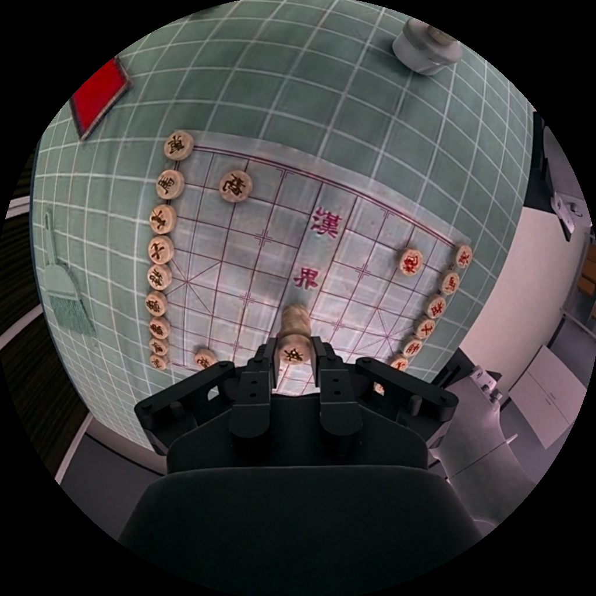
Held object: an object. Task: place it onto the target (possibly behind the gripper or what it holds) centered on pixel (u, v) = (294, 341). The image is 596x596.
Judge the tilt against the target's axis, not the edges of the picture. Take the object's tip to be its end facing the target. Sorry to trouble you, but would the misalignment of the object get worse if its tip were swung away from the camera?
No
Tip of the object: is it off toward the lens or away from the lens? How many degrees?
Toward the lens, 8.0°
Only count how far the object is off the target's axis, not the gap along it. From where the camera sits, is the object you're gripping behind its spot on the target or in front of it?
Behind
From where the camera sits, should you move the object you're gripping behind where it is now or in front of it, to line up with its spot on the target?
In front
